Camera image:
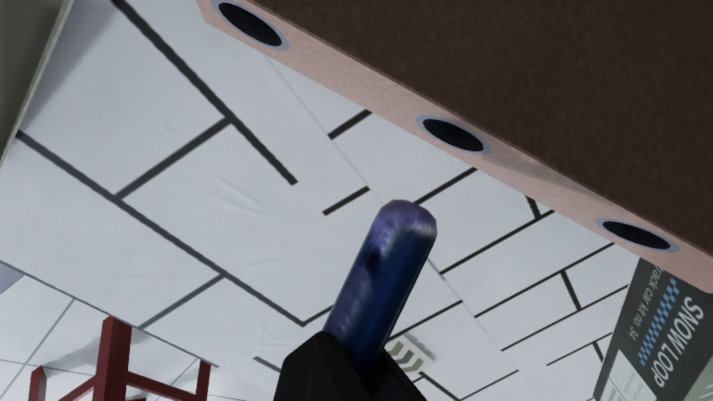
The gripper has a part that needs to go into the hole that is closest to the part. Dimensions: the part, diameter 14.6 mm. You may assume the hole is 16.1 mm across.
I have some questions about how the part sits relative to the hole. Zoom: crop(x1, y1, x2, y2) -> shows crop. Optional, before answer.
crop(260, 40, 600, 380)
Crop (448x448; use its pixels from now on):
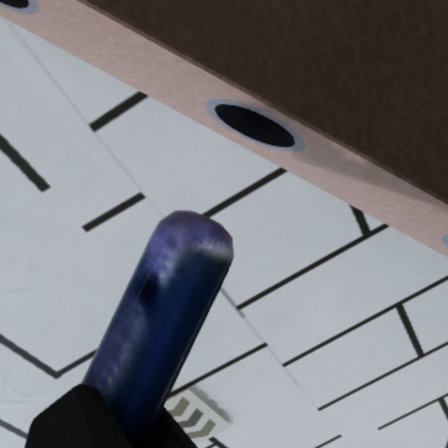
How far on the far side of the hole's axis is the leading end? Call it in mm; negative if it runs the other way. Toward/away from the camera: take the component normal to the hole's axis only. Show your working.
Leading end at (206, 217), hole at (254, 126)
Gap along the axis ≈ 20.0 mm
Pushed straight in, it lands at (255, 116)
Its miss has a component of 9.8 px nearer to the camera
Scale that way ≈ 1.68 px/mm
Offset = 9.8 / 1.68 = 5.8 mm
Final answer: -5.8
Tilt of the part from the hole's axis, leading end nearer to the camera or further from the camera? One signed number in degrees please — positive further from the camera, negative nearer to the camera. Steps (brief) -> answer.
Leading end at (206, 217)
30 mm back along its center line: (131, 374)
If it were straight, that would be at (128, 376)
The difference has a component of 1.8 px further from the camera
At about 0.8 px/mm, that's 1.8 / 0.8 = 2.2 mm
Its rear end leans asin(2.2 / 30) = 4° that way, so its leading end points nearer to the camera
Final answer: -4
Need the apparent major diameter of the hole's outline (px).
87
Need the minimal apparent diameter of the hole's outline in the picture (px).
26
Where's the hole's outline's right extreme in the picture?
(294, 144)
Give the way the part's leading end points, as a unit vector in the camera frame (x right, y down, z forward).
[0.43, -0.90, 0.02]
